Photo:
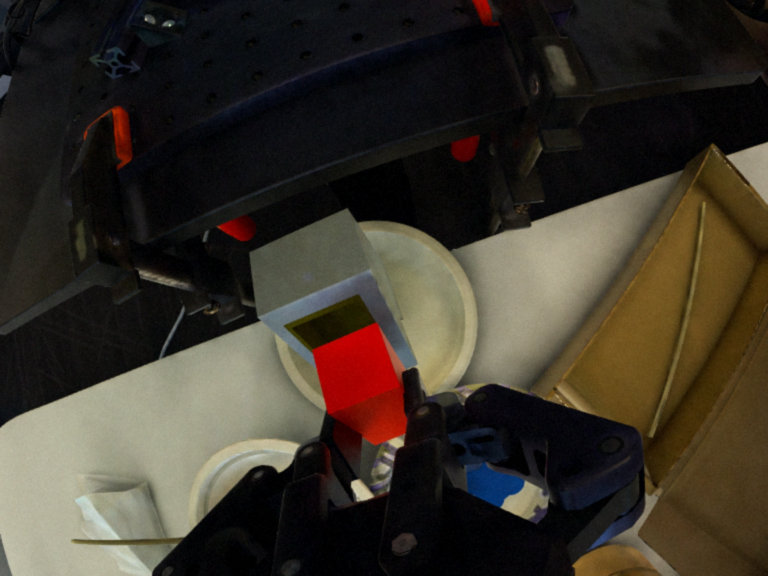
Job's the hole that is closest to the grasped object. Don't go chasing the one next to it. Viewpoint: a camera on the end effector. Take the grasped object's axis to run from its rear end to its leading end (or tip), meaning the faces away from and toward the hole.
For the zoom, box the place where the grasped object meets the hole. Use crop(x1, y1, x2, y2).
crop(260, 260, 470, 470)
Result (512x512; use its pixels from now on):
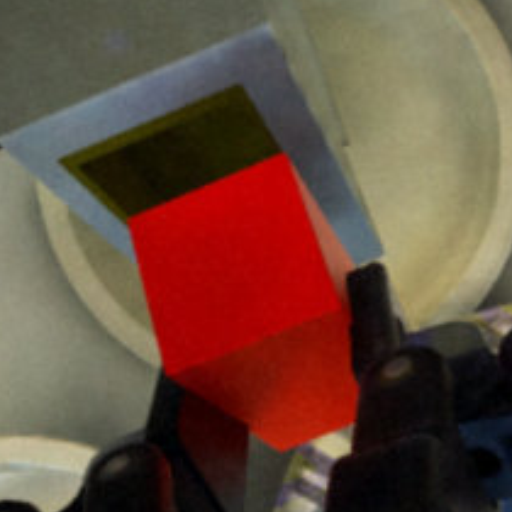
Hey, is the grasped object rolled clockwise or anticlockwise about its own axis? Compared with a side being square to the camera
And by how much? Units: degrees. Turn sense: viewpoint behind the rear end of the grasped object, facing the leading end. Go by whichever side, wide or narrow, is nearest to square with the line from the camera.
10 degrees anticlockwise
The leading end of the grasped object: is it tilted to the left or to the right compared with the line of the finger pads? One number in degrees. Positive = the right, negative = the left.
-2
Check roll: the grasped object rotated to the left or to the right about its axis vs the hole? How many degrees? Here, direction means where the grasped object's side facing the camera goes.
1 degree left
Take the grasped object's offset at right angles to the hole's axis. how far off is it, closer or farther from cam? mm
closer, 2.2 mm
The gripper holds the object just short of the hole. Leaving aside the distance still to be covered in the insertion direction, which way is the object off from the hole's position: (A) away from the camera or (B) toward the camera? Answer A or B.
B
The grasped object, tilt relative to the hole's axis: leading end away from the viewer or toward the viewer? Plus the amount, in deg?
3 degrees away
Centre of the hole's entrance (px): (212, 202)
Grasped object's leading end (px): (259, 254)
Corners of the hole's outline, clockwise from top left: (76, 165), (236, 98), (319, 229), (195, 278)
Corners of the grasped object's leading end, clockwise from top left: (125, 218), (284, 150), (364, 280), (241, 331)
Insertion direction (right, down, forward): [-0.30, -0.77, 0.56]
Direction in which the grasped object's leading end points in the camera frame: [-0.30, -0.74, 0.61]
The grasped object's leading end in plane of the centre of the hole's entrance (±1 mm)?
No
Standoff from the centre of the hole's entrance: 14.9 mm
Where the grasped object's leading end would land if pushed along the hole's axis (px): (238, 188)
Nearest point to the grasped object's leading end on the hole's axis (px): (232, 267)
